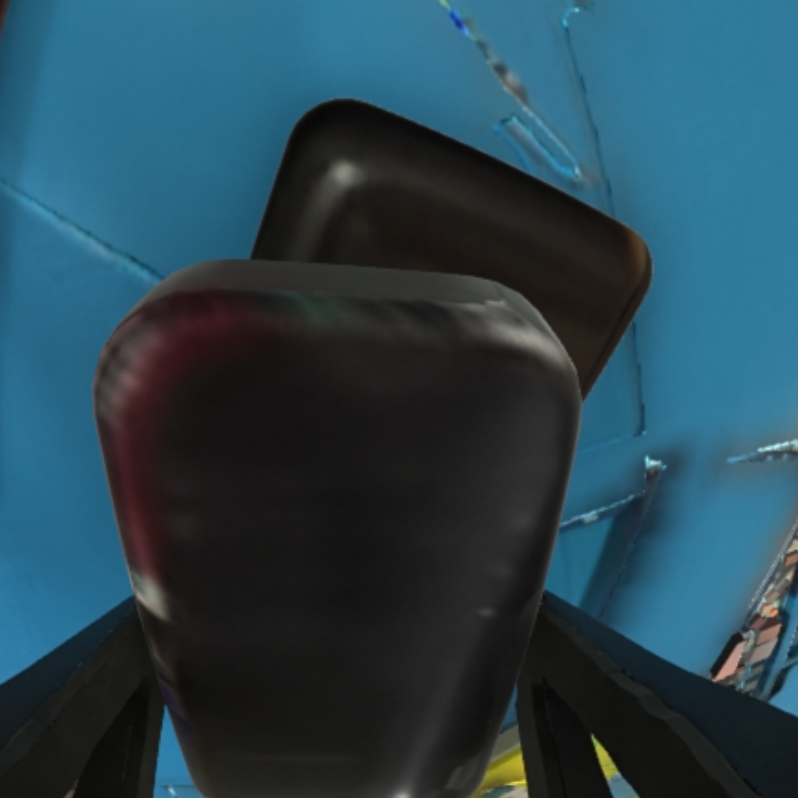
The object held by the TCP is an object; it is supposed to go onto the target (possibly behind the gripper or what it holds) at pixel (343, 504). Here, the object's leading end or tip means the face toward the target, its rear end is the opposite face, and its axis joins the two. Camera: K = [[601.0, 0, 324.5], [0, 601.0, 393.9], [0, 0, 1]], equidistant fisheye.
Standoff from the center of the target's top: 20 mm
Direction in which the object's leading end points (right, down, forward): [0.01, -0.47, 0.88]
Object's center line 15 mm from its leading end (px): (353, 680)
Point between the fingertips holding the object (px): (340, 629)
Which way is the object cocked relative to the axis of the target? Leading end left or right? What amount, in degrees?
Left, 1 degree
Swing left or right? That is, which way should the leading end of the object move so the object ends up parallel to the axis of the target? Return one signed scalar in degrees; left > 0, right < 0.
-1
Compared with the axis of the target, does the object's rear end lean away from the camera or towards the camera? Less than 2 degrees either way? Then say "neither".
neither
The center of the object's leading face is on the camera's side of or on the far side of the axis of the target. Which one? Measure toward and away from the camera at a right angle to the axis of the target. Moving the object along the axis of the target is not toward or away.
Far side
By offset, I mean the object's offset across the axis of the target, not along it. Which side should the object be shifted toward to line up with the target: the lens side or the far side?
the lens side
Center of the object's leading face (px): (351, 609)
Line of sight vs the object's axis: 49 degrees
